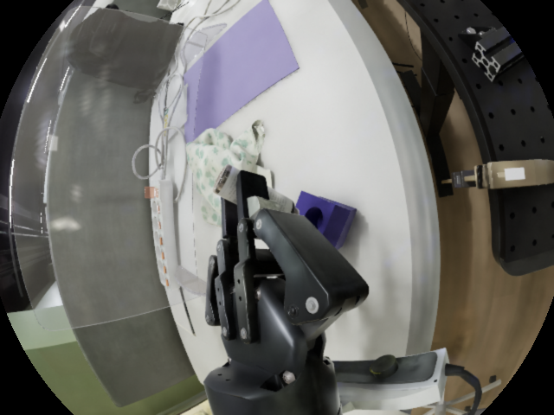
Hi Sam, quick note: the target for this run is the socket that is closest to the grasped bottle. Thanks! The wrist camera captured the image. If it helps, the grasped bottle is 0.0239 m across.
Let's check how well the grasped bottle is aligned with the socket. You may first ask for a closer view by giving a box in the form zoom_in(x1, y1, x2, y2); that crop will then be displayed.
zoom_in(190, 130, 380, 320)
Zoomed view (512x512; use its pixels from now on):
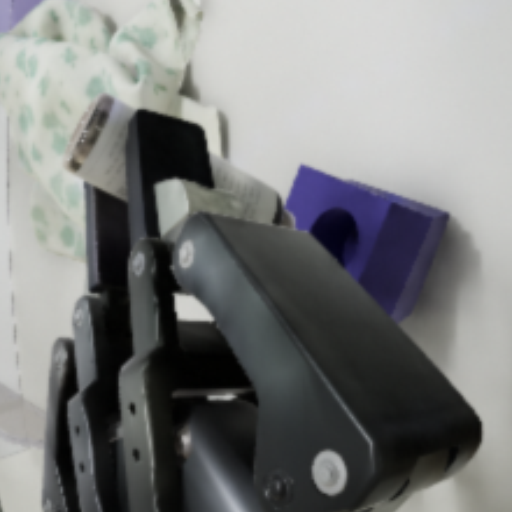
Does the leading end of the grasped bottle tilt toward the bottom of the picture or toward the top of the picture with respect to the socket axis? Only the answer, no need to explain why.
down
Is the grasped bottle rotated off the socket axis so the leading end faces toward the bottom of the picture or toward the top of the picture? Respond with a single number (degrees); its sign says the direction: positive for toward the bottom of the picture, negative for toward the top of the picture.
12
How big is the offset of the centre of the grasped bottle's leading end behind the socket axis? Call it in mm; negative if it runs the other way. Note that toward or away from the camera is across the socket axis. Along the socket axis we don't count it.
-4
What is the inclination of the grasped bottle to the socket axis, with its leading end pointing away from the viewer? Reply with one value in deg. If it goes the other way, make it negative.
-8
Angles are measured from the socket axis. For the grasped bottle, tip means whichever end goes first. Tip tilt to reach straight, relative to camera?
8° away from the camera.
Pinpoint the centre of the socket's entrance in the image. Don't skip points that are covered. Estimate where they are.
(331,241)
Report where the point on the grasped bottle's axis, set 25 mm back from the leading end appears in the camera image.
(214,200)
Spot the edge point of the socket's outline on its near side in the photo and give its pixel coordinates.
(356,247)
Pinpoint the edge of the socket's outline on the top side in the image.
(340,207)
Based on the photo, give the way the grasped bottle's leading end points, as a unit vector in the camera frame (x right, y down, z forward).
[0.79, 0.42, 0.44]
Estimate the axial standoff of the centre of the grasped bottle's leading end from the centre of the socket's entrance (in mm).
28
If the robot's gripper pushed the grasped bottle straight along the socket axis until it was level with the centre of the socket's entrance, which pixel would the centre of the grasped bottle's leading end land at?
(337,249)
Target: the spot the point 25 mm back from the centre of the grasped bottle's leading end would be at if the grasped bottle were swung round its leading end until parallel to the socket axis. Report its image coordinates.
(214,217)
